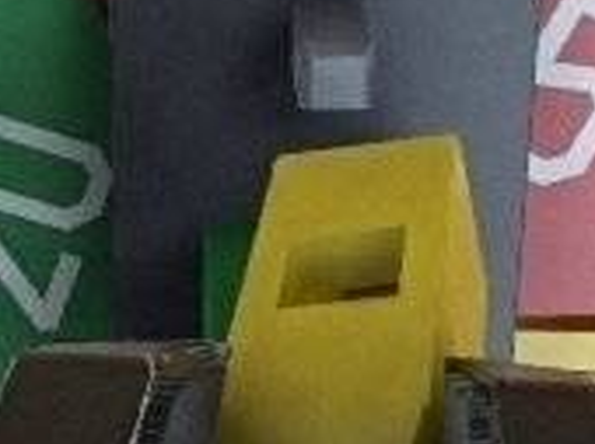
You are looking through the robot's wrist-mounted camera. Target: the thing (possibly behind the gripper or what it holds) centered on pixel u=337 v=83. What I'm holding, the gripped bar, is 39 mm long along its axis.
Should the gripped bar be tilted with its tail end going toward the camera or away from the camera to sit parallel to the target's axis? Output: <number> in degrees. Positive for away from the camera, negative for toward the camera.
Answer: -1

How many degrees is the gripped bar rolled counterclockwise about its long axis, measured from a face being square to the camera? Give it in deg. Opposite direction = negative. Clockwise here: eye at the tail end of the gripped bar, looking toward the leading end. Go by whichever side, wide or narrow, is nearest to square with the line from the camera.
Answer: 18

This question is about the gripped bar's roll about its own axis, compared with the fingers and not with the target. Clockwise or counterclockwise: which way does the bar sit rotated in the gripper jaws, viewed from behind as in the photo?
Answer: Counterclockwise

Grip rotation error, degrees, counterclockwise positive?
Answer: +13°

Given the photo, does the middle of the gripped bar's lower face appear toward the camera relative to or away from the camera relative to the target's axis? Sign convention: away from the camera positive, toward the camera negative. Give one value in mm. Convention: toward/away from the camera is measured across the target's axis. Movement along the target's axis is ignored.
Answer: 1

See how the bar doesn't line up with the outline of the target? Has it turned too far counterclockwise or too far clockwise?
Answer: counterclockwise

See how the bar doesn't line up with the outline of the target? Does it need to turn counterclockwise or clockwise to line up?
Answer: clockwise

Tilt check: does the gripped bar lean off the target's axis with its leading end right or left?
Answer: Right
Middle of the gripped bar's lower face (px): (383, 223)
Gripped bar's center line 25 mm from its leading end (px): (353, 409)
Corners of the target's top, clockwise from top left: (305, 52), (371, 53), (368, 113), (303, 113)
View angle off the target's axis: 23°
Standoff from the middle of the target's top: 27 mm
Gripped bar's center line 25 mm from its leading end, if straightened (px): (418, 390)
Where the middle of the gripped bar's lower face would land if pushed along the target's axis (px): (354, 91)
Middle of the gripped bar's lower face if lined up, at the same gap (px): (363, 214)
